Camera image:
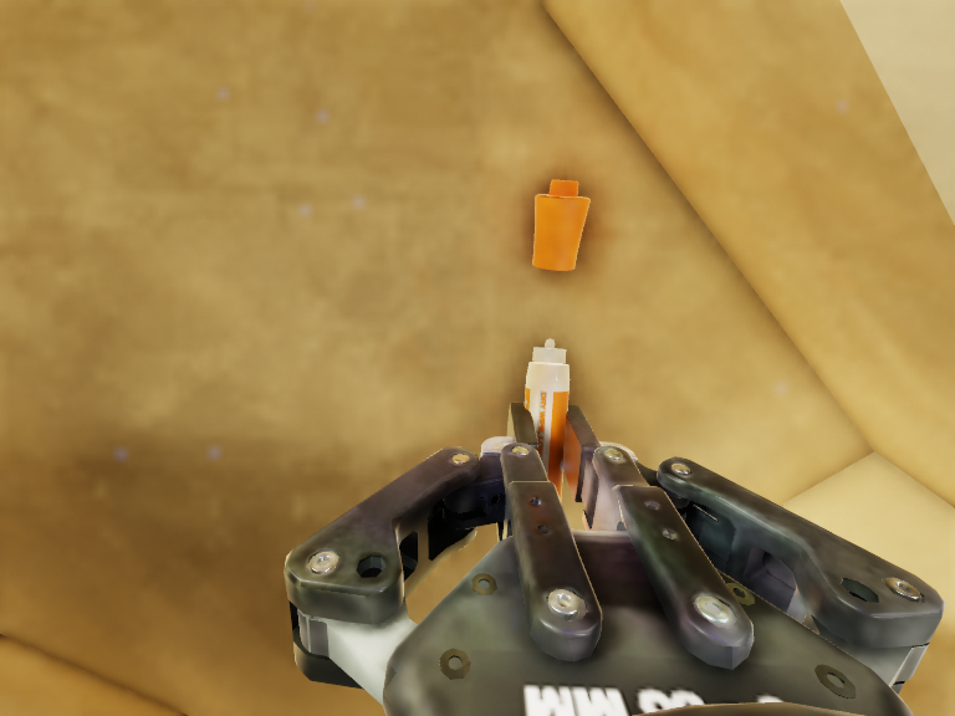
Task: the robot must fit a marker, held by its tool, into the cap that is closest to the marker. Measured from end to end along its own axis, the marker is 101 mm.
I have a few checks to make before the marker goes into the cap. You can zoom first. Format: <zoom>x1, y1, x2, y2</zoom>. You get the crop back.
<zoom>420, 240, 700, 520</zoom>
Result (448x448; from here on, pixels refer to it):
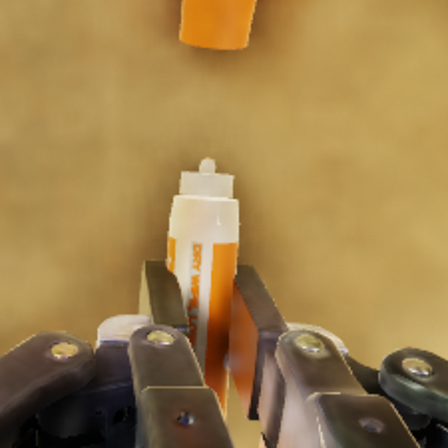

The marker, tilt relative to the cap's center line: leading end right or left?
Left

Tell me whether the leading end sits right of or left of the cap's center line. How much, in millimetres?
2.7 mm right

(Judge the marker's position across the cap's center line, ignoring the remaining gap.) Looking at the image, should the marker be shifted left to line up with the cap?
Yes

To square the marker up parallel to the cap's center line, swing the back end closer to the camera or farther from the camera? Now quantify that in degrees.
21 degrees farther

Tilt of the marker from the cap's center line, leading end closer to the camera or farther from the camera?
Farther
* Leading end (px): [208, 158]
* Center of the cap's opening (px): [213, 41]
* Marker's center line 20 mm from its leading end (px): [202, 238]
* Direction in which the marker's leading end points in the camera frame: [0.06, -1.00, -0.06]
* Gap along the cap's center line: 28.5 mm
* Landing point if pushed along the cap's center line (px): [225, 42]
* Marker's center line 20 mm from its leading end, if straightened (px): [198, 229]
